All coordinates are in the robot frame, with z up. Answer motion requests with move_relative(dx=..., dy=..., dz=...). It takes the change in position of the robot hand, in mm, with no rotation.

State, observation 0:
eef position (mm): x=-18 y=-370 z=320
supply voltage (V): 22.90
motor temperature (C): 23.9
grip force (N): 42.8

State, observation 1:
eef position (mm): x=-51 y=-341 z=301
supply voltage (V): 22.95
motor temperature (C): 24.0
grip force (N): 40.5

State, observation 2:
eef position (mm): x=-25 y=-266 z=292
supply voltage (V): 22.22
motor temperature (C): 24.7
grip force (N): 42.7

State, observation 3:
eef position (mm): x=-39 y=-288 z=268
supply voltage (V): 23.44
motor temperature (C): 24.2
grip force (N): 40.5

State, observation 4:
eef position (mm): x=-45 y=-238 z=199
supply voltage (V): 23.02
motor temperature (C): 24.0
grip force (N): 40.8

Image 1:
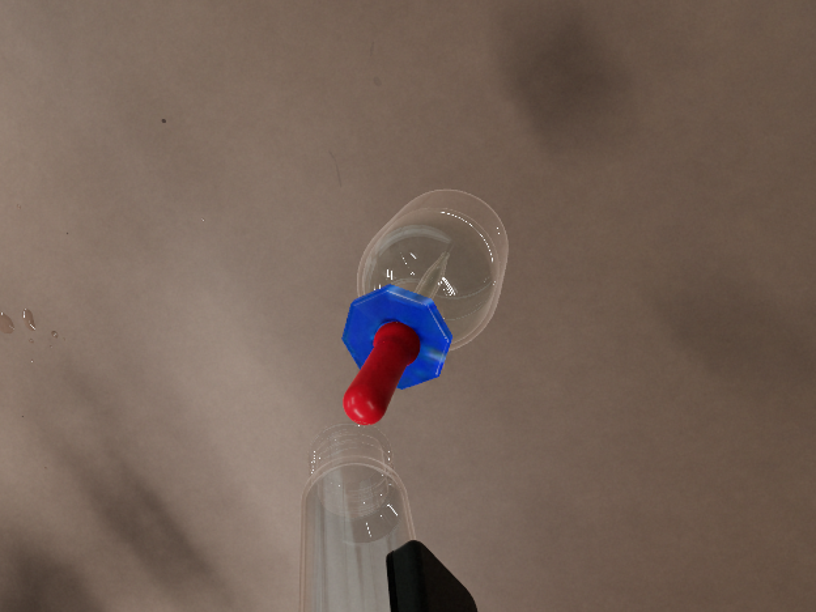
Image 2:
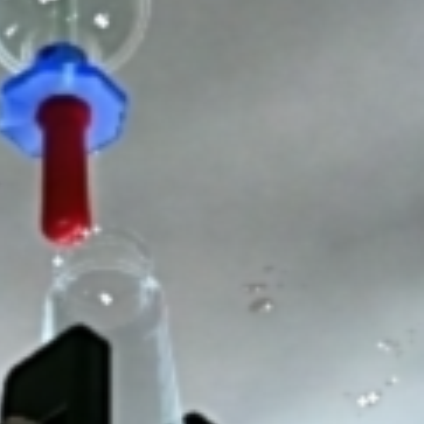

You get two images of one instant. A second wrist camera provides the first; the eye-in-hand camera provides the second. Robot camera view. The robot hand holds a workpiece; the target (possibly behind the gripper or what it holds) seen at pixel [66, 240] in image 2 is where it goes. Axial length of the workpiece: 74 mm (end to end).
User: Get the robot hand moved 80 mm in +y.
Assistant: move_relative(dx=0, dy=80, dz=0)
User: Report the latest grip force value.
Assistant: 40.8 N
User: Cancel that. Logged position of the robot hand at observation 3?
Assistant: x=-39 y=-288 z=268
